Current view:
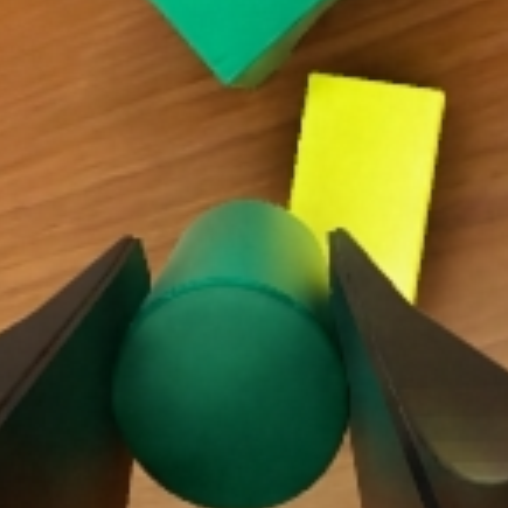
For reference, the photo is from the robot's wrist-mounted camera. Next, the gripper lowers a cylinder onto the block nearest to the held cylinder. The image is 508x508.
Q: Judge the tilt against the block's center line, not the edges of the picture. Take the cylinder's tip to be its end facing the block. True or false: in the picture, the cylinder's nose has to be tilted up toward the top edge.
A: False

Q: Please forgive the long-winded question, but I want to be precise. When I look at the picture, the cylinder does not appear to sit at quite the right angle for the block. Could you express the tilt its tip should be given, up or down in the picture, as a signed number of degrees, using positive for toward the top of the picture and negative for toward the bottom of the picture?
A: -5°

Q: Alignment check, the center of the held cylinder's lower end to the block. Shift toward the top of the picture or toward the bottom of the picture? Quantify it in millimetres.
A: 8.2 mm up

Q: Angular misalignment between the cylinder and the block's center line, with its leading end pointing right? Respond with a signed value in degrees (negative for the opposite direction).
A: -10

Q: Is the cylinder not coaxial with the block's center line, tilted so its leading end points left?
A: Yes
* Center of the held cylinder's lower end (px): (249, 277)
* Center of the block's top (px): (354, 219)
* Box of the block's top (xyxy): [267, 70, 445, 377]
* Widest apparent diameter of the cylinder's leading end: 161 px
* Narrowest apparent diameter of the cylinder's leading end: 154 px
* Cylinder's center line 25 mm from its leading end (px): (243, 318)
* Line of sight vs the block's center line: 8°
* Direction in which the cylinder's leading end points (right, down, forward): [0.15, -0.03, 0.99]

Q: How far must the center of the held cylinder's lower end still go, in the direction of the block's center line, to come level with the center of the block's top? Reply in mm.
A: Unclear from nearly end-on: probably 18 to 40 mm. A look from the side would help.
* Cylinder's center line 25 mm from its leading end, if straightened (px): (217, 302)
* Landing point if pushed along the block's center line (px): (277, 254)
